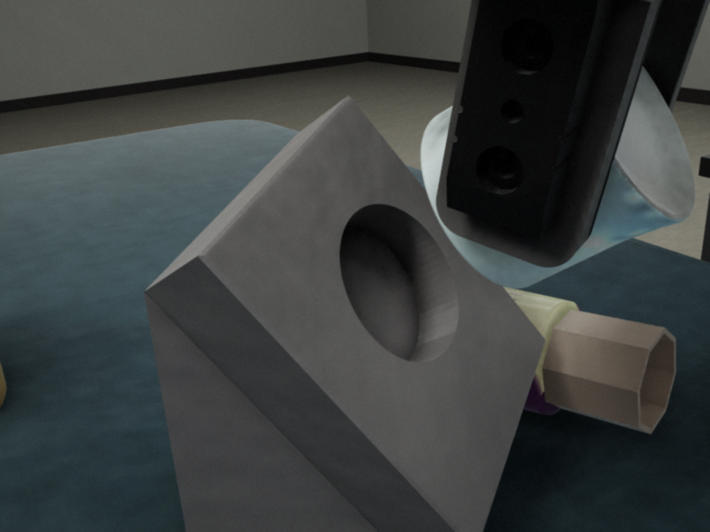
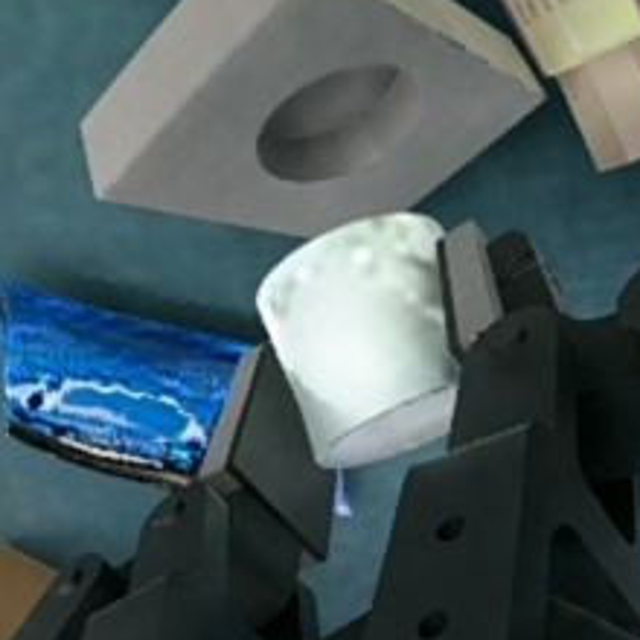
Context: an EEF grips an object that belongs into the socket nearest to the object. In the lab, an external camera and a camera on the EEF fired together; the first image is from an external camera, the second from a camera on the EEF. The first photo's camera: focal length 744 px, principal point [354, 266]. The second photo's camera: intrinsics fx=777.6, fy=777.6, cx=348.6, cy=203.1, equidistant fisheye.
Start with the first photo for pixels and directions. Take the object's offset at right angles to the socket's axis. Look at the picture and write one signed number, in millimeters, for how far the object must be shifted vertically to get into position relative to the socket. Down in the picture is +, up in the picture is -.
+7 mm
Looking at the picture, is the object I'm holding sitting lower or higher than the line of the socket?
higher
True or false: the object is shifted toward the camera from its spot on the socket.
True
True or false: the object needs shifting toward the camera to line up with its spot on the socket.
False
